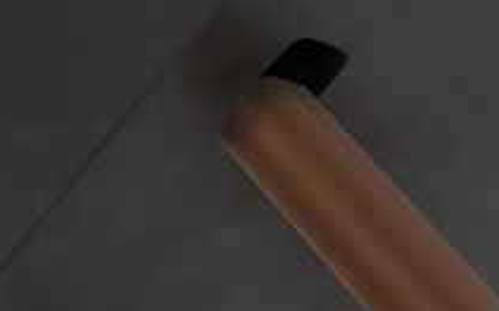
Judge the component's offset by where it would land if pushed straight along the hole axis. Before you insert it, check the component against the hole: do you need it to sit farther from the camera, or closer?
Farther
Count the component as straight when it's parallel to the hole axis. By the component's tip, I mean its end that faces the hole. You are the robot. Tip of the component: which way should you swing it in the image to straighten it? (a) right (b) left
a
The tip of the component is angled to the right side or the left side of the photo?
It is angled to the left side.
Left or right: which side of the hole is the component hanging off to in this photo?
left
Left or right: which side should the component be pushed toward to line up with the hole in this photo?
right
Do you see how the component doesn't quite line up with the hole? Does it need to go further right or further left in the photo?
It needs to go further right.
